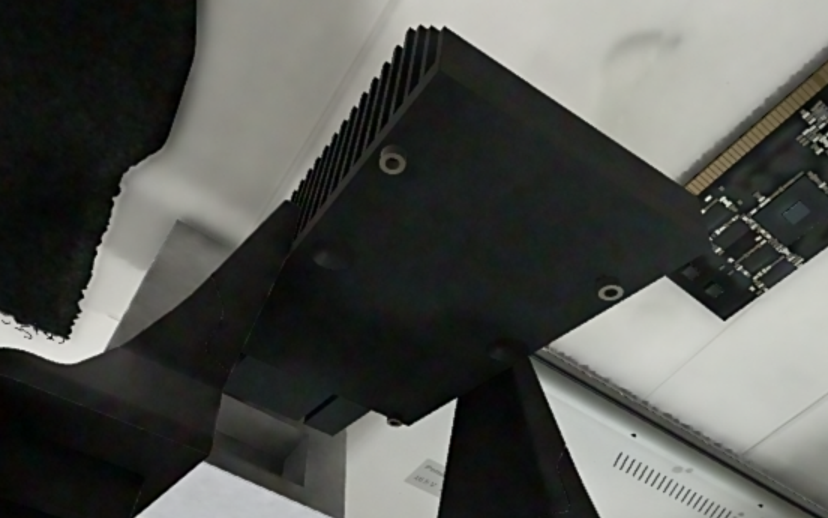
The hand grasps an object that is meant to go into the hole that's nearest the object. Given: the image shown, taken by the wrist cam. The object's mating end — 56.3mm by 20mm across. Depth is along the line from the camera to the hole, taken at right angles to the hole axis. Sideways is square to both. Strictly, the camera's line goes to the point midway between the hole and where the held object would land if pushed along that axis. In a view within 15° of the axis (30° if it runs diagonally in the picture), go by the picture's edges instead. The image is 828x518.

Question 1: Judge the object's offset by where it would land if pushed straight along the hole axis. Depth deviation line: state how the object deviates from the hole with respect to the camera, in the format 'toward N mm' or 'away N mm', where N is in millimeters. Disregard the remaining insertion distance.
away 16 mm

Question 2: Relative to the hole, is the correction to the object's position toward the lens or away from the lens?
Toward the lens

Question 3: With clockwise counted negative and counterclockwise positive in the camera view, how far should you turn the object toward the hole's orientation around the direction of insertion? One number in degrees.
-2°

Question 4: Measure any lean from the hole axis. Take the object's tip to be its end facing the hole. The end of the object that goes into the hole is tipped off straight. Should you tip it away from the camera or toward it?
toward
